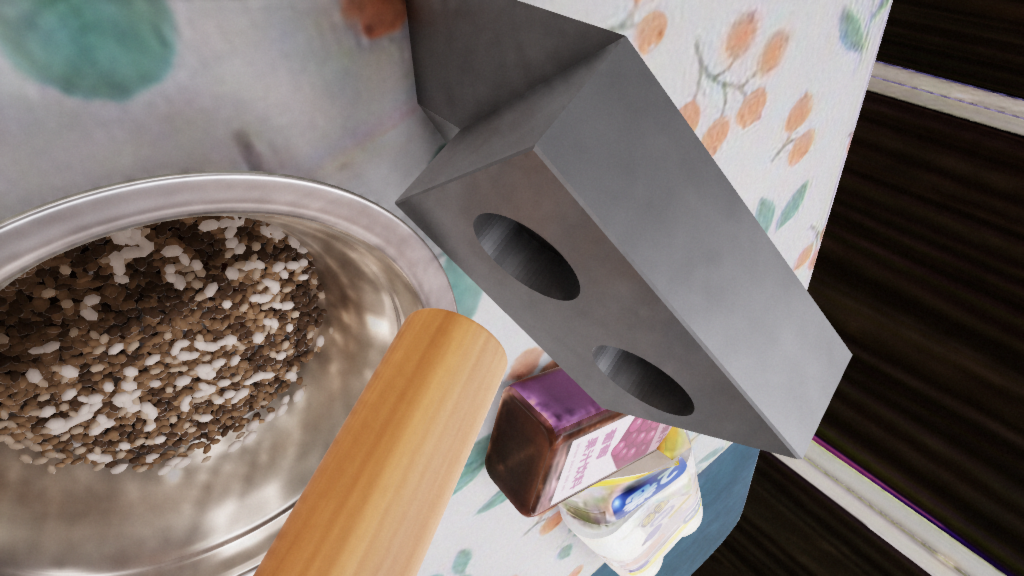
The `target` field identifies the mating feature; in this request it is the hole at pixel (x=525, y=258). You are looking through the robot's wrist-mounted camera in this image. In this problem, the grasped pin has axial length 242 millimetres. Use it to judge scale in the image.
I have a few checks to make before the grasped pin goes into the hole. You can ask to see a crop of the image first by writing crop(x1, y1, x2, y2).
crop(230, 96, 710, 576)
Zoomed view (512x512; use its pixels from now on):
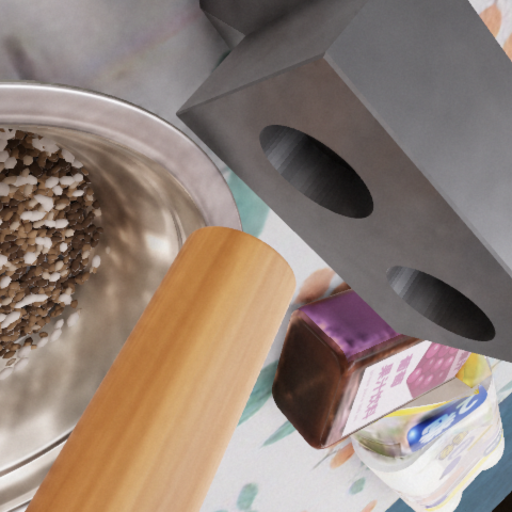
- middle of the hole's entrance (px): [314, 173]
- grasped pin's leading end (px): [242, 263]
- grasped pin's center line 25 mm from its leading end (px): [192, 360]
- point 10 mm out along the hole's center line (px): [286, 210]
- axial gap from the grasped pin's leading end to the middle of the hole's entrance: 20.1 mm
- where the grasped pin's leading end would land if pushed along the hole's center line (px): [293, 196]
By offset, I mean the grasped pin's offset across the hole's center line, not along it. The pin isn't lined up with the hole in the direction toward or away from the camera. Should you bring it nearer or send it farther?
Nearer
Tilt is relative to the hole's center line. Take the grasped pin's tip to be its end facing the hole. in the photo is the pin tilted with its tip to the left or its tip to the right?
left
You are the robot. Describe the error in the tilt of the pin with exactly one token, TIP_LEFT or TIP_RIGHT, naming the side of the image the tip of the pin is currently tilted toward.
TIP_LEFT
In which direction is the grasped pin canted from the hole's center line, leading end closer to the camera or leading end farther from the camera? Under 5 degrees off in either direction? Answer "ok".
farther
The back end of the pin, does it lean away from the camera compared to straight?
No
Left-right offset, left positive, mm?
0.7 mm
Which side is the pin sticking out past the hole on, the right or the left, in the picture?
left
